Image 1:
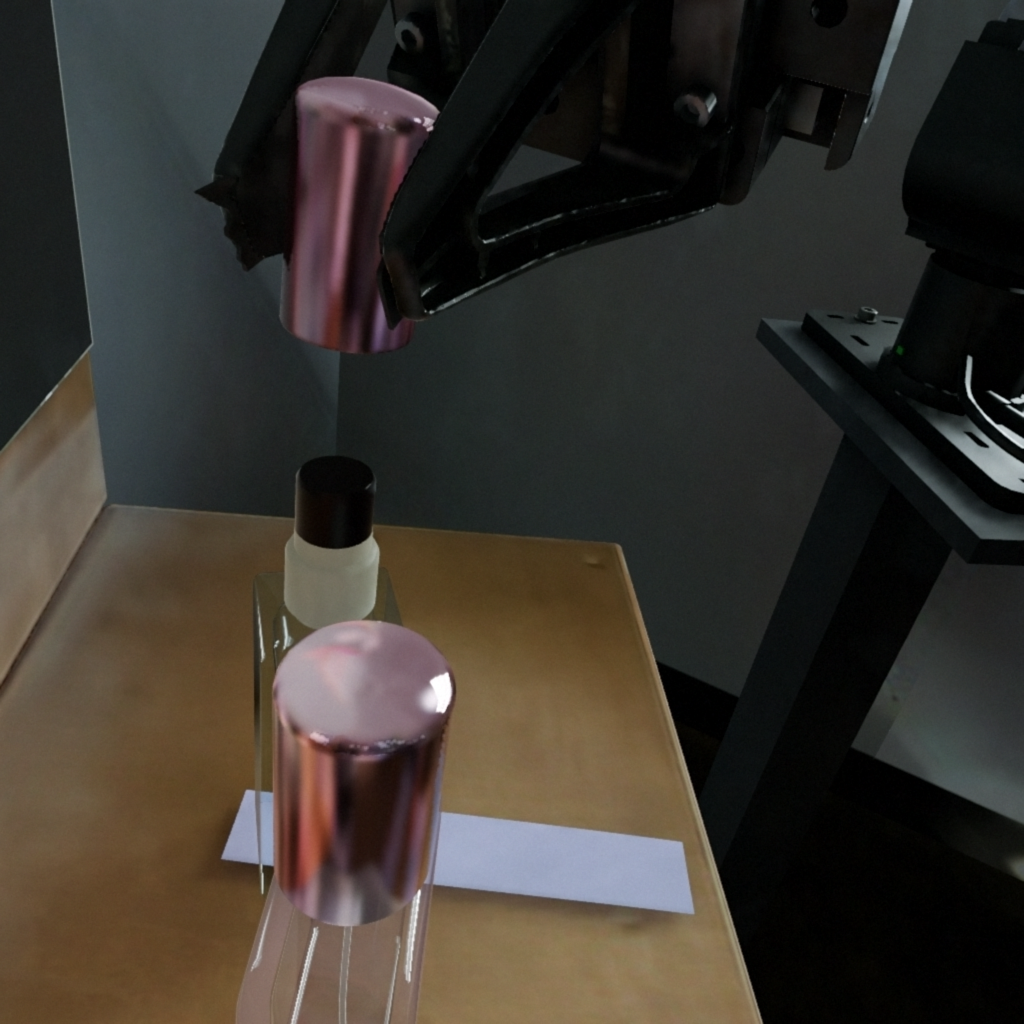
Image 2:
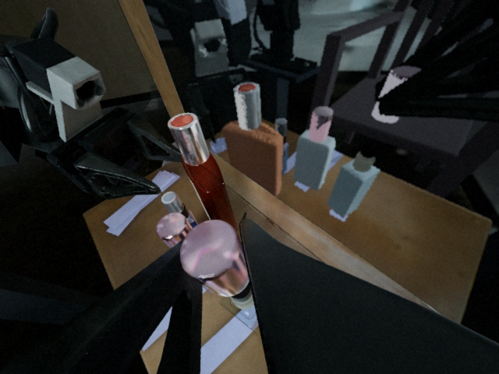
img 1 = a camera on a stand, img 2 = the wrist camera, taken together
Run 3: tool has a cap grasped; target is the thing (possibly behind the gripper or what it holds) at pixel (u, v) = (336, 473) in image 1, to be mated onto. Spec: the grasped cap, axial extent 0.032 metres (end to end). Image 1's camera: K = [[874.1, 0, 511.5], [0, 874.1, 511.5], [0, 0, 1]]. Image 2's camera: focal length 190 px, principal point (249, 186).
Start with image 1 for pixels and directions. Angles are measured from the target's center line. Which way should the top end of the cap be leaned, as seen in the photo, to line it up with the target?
Left
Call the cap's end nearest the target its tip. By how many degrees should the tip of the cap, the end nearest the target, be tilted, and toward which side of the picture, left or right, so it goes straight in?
3.0° to the right
